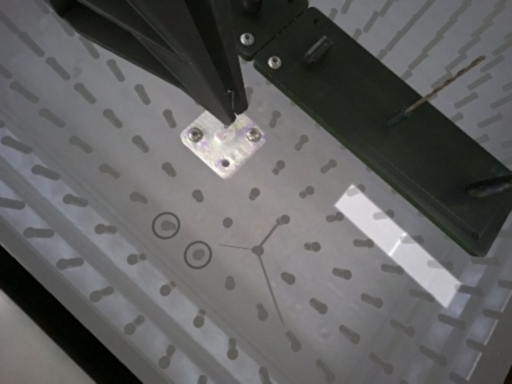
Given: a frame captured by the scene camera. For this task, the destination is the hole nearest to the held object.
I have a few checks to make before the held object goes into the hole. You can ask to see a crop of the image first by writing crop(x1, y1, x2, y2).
crop(180, 80, 280, 180)
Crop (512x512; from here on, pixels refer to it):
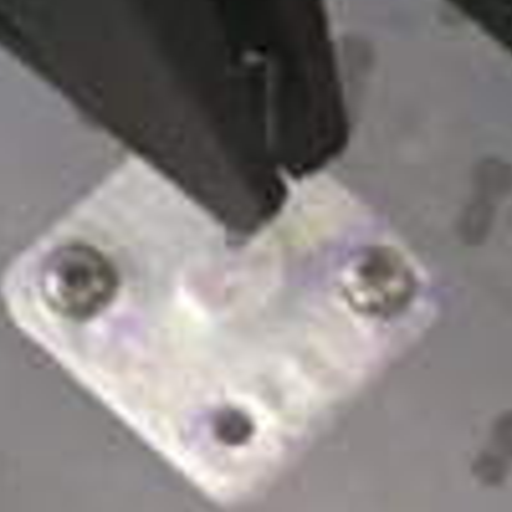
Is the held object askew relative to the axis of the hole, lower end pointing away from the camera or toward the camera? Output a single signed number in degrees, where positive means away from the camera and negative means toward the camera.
1
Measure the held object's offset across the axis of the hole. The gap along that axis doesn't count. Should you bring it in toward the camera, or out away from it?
In toward the camera
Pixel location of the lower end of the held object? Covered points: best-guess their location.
(250,238)
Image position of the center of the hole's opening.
(228,260)
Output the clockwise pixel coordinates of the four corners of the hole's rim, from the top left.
(191,282), (249,226), (264,239), (206,295)
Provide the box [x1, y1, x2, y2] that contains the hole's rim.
[191, 226, 264, 295]
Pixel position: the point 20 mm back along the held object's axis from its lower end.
(251,145)
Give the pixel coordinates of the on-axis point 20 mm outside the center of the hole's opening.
(227,170)
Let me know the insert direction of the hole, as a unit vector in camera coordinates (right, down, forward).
[-0.12, 0.20, 0.97]
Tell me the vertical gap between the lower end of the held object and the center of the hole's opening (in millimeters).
2 mm
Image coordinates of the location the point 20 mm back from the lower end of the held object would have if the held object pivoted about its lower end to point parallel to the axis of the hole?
(253,143)
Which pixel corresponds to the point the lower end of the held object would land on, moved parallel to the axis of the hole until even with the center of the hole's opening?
(250,245)
